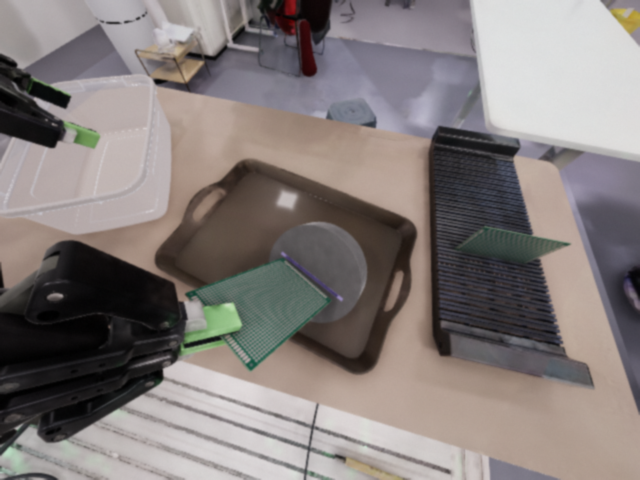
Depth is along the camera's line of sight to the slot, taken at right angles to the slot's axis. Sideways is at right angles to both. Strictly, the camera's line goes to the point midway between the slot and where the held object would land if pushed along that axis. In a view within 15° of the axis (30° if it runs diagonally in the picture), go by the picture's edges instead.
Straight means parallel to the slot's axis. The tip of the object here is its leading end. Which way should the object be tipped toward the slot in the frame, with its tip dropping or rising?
rising
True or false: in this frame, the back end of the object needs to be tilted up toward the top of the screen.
False
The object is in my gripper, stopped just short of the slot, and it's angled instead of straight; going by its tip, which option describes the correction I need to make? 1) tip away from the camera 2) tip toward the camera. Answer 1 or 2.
1
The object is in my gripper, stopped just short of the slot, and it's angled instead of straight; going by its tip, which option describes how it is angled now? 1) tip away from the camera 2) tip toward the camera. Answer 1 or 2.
2
